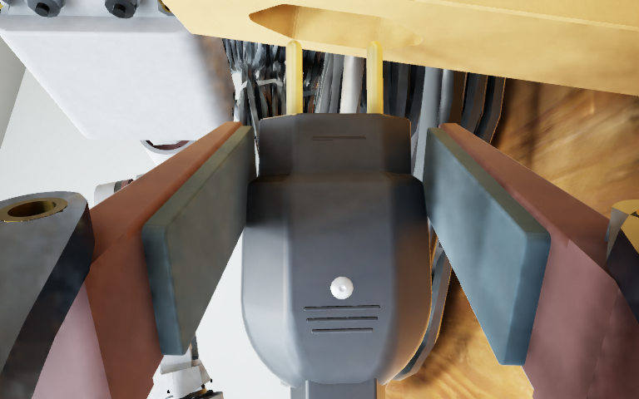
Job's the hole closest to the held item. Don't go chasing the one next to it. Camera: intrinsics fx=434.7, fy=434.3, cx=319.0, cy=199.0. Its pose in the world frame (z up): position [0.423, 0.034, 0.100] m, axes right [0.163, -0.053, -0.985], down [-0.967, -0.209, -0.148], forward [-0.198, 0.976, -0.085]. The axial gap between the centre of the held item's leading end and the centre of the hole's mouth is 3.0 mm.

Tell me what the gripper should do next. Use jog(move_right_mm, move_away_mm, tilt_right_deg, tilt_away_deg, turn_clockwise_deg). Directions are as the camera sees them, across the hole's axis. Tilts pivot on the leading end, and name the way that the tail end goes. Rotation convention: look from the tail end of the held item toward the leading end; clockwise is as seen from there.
jog(-0.3, 0.4, -9, 1, 0)
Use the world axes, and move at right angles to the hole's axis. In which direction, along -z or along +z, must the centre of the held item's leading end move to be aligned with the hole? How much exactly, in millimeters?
+z, 0.2 mm
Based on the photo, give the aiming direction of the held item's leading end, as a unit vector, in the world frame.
[0.97, 0.21, 0.16]
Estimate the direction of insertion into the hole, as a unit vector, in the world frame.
[0.98, 0.18, 0.00]
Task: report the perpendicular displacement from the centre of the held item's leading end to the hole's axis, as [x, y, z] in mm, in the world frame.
[-0.1, 0.4, 0.2]
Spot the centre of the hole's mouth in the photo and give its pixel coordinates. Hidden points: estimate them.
(335, 29)
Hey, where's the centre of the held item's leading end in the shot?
(334, 41)
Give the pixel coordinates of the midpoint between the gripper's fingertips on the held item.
(339, 163)
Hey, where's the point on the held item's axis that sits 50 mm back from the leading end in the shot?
(336, 253)
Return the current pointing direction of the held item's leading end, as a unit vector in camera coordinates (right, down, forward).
[-0.01, -1.00, 0.00]
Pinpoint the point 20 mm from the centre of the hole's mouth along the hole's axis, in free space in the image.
(322, 113)
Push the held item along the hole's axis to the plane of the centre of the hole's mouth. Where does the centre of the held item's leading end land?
(336, 29)
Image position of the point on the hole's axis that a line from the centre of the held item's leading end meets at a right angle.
(333, 42)
